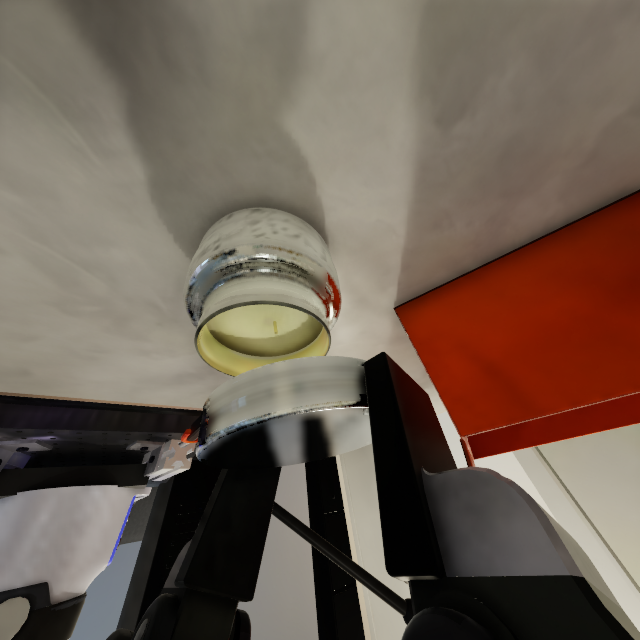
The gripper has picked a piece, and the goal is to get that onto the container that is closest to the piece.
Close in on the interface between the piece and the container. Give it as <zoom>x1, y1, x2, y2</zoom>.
<zoom>160, 160, 490, 490</zoom>
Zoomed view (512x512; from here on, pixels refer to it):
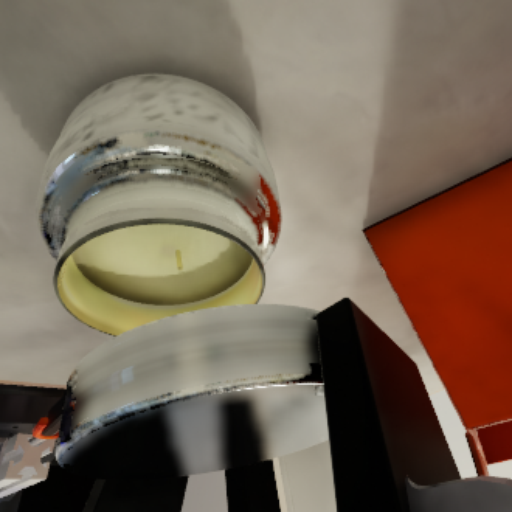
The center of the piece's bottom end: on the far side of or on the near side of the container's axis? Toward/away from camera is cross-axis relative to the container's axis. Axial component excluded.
Near side
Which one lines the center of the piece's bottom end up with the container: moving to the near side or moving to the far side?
Far side
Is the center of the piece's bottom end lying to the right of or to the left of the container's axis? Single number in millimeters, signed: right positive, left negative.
13
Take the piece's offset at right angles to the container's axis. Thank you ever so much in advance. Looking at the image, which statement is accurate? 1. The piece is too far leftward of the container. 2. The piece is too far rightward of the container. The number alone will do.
2
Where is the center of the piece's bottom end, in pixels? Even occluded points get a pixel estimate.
(222, 379)
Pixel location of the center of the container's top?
(167, 294)
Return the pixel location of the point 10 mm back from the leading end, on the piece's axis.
(228, 427)
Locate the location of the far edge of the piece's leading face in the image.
(216, 420)
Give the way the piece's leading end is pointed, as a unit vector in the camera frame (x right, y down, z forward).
[-0.17, -0.73, 0.66]
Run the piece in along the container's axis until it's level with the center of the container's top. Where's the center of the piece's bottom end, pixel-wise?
(213, 281)
